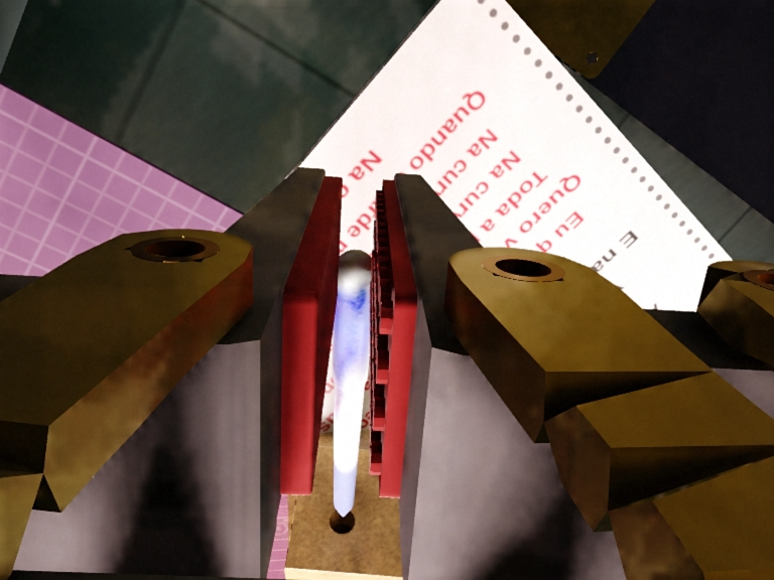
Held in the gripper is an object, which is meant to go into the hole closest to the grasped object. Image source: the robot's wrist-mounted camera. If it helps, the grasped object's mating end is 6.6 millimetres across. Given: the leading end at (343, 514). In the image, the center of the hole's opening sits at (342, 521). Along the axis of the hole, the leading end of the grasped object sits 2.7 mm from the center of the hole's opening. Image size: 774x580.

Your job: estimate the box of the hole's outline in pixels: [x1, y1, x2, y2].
[329, 508, 355, 534]
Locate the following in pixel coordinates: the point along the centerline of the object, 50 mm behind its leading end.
(345, 466)
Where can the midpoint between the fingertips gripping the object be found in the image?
(356, 242)
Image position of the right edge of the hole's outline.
(355, 520)
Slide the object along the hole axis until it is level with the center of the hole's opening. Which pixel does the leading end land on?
(343, 517)
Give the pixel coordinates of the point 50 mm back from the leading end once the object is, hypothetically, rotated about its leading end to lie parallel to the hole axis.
(343, 446)
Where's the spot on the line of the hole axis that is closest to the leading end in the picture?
(342, 518)
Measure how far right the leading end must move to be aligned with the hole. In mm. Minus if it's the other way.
0
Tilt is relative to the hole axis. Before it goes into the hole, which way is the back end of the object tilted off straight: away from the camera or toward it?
The back end is tilted 8° toward the camera.
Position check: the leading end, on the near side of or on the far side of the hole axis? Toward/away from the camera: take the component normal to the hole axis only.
Far side
